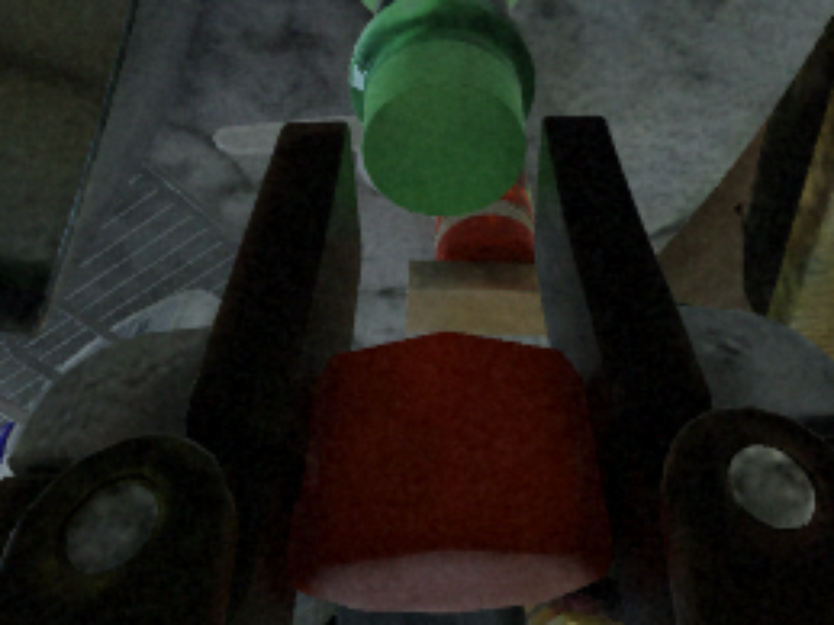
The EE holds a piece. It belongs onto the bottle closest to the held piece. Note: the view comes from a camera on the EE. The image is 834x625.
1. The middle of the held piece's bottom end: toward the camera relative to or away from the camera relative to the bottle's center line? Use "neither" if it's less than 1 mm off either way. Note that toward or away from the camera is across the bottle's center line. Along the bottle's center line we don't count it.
toward

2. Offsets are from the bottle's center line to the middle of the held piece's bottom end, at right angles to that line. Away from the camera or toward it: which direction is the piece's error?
Toward the camera.

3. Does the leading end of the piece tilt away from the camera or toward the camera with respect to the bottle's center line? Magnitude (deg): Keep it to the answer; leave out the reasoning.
15° toward

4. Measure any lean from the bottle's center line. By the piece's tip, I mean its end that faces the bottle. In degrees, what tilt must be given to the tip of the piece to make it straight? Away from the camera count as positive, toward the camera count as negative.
+15°

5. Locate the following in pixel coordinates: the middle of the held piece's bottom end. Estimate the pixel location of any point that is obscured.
(449, 397)

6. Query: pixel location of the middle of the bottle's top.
(444, 154)

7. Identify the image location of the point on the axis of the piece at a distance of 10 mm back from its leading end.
(451, 531)

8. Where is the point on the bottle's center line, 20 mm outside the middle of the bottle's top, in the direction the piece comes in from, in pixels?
(447, 262)

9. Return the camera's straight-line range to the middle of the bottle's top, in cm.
9.4 cm

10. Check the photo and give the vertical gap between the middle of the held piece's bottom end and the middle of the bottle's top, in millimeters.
38
